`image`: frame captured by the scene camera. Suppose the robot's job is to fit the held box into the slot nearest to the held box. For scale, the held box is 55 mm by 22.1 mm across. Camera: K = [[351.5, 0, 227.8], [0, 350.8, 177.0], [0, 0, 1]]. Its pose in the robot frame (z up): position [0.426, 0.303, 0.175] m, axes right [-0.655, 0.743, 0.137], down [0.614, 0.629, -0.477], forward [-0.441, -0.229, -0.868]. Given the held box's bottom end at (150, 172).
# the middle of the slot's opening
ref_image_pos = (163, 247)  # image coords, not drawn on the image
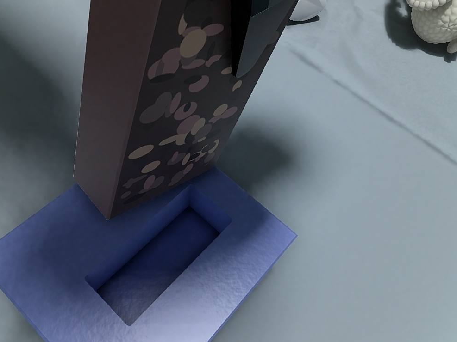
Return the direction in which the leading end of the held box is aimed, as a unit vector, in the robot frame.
[0.33, -0.02, -0.94]
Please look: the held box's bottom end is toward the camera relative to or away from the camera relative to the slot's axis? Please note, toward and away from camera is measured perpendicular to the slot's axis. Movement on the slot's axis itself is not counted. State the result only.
Away
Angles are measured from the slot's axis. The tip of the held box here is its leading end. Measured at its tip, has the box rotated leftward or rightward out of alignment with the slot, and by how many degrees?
Leftward, 16°
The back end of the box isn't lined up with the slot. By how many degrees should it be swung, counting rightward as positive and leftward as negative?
-16°
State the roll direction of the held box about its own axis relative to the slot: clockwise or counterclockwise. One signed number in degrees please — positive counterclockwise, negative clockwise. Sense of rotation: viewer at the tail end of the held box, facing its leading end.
-6
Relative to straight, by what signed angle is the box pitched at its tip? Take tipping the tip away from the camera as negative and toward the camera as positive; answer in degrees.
+11°
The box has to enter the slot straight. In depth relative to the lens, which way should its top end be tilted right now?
Toward the lens
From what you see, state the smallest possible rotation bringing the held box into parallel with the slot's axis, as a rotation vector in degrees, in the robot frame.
[1, 19, 0]
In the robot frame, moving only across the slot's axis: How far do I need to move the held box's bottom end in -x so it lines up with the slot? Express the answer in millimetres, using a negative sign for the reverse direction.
-15.1
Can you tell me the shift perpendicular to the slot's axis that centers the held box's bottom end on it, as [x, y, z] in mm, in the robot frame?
[15.1, 22.7, 0.0]
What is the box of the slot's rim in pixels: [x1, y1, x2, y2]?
[83, 183, 233, 327]
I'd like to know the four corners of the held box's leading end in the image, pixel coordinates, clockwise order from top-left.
(71, 178), (183, 136), (214, 167), (107, 221)
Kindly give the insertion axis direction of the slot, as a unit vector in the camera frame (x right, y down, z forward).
[-0.14, 0.48, 0.87]
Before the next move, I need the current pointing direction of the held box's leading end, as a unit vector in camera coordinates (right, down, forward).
[-0.36, 0.64, 0.68]
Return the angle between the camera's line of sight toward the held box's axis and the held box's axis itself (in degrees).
43°
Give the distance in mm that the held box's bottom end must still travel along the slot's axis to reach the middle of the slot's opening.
14.9 mm
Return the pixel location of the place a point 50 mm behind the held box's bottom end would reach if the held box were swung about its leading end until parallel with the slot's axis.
(141, 85)
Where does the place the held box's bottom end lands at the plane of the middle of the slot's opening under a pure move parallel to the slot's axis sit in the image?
(152, 188)
